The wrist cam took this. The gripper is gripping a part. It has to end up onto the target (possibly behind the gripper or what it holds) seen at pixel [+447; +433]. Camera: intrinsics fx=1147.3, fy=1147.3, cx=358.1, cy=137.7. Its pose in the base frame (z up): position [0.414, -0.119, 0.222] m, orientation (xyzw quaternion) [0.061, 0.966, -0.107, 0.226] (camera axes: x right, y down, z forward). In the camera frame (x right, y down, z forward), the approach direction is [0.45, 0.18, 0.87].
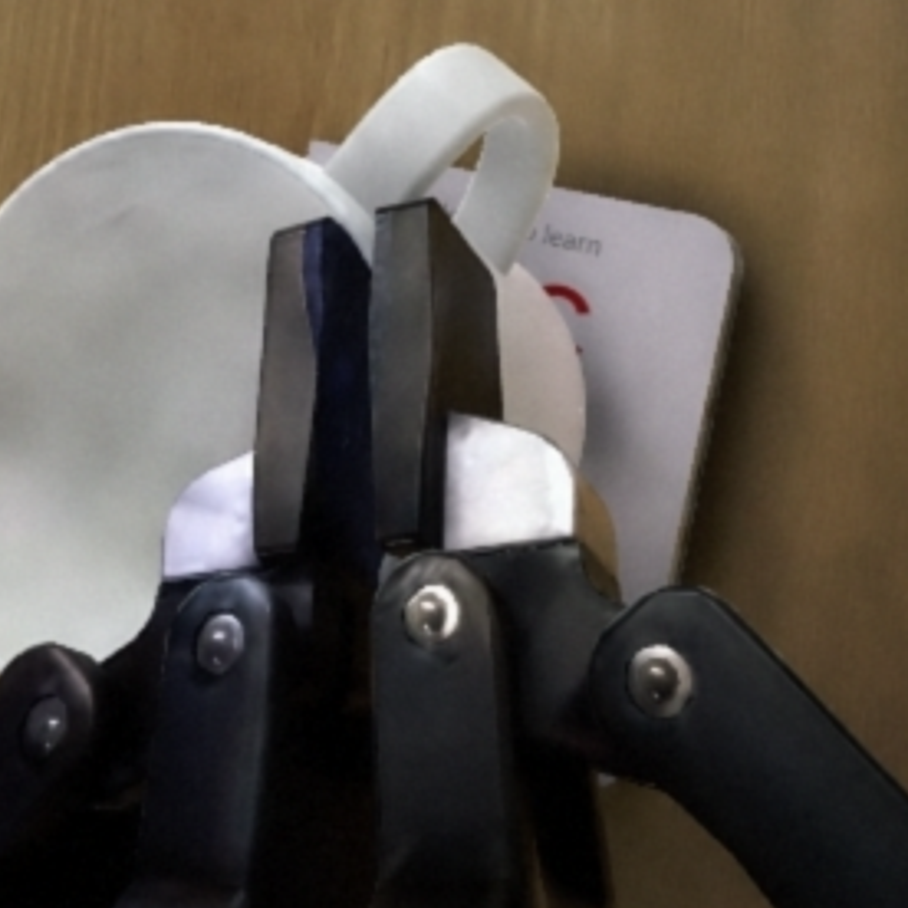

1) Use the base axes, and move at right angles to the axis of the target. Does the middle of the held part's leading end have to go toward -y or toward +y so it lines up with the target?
+y

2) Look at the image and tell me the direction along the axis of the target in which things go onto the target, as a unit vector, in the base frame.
[0.00, 0.00, -1.00]

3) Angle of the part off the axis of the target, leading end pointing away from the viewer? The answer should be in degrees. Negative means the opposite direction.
1.2

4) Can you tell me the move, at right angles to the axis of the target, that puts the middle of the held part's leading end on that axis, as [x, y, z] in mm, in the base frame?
[-0.4, 6.2, 0.0]

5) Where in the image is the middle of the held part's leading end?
[418, 401]

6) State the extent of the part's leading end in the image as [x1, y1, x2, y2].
[269, 230, 585, 583]

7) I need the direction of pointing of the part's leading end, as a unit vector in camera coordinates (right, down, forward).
[0.43, 0.17, 0.89]

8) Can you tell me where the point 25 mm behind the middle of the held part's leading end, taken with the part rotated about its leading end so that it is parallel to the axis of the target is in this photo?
[356, 404]

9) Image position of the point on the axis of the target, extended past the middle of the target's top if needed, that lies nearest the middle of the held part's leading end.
[422, 436]

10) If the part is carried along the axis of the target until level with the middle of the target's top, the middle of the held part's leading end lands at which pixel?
[442, 400]
